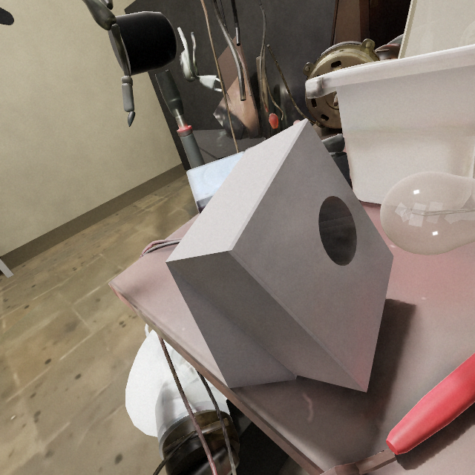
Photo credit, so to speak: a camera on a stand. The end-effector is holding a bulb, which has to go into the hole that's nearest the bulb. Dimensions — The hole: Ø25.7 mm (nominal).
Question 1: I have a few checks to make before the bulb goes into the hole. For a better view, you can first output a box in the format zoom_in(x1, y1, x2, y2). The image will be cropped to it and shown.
zoom_in(245, 150, 475, 380)
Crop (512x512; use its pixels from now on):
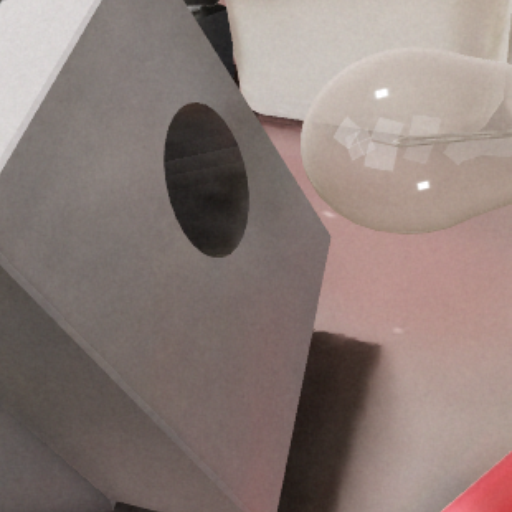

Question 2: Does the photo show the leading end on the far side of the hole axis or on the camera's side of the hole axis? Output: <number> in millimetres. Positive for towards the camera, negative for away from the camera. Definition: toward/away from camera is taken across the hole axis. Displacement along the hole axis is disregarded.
-1.9

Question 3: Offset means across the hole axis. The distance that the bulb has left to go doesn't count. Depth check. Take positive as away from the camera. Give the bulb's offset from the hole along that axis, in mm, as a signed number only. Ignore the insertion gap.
+1.9

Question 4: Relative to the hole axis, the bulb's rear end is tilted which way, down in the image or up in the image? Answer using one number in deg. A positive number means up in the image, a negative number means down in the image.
-7

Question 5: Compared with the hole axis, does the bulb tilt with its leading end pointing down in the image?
no

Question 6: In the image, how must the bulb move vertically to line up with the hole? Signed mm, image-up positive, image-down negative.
-1.9 mm

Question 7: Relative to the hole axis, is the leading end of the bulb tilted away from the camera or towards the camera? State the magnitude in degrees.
towards, 4°

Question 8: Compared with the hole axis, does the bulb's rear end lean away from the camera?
yes
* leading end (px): (304, 149)
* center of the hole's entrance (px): (209, 179)
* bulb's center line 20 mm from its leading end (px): (470, 136)
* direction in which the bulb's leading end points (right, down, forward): [-0.72, 0.03, 0.70]
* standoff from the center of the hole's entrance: 15.0 mm
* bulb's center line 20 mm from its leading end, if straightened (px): (466, 117)
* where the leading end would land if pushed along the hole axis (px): (213, 167)
